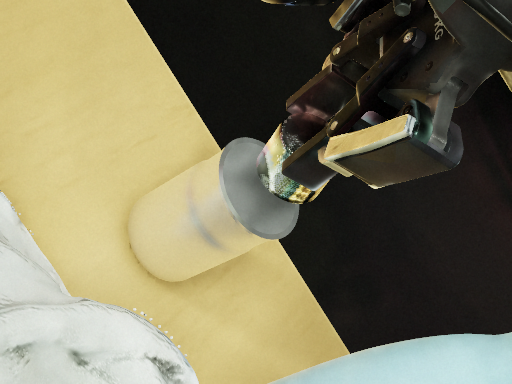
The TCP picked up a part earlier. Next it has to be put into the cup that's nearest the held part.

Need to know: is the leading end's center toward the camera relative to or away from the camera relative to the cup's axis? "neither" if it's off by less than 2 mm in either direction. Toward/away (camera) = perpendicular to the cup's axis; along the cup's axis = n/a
away
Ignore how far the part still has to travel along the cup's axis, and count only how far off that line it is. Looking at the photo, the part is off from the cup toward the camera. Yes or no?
No
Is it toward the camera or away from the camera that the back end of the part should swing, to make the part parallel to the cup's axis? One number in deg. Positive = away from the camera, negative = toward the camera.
9
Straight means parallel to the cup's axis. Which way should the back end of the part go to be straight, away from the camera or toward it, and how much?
Away from the camera, 9 degrees.
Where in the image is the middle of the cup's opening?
[259, 188]
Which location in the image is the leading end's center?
[288, 175]
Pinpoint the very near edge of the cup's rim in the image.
[230, 203]
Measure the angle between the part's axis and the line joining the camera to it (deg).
45°
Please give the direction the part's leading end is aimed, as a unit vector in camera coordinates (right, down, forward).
[-0.39, 0.57, 0.72]
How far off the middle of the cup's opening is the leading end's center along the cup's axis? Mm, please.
15.6 mm
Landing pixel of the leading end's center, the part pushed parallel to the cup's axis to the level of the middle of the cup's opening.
[268, 185]
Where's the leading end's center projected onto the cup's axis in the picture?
[279, 177]
